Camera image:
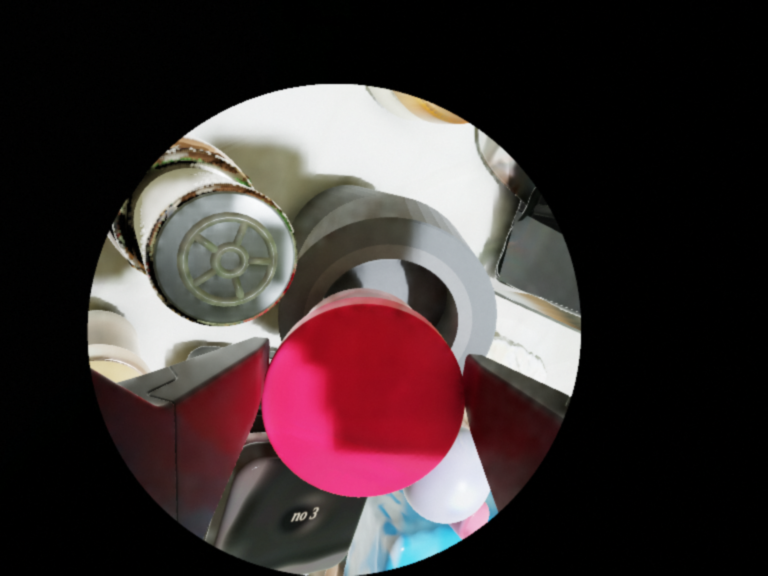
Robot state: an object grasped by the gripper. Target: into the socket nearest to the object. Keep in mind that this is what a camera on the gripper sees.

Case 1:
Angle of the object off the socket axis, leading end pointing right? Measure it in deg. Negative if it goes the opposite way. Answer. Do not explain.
-2.1
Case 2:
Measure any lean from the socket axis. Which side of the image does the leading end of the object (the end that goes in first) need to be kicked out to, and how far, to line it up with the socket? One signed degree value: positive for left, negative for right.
-2.1°
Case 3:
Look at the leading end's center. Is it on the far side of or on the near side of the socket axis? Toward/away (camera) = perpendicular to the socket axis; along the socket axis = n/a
Far side
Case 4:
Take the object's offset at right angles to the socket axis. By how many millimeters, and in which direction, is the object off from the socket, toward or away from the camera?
6 mm away from the camera
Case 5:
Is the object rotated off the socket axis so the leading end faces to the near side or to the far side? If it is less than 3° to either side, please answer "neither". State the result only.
Far side
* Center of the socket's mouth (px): [388, 325]
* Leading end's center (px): [362, 354]
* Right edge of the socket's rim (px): [458, 323]
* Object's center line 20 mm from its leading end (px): [363, 373]
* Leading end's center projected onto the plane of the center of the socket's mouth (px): [362, 340]
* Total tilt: 13.1°
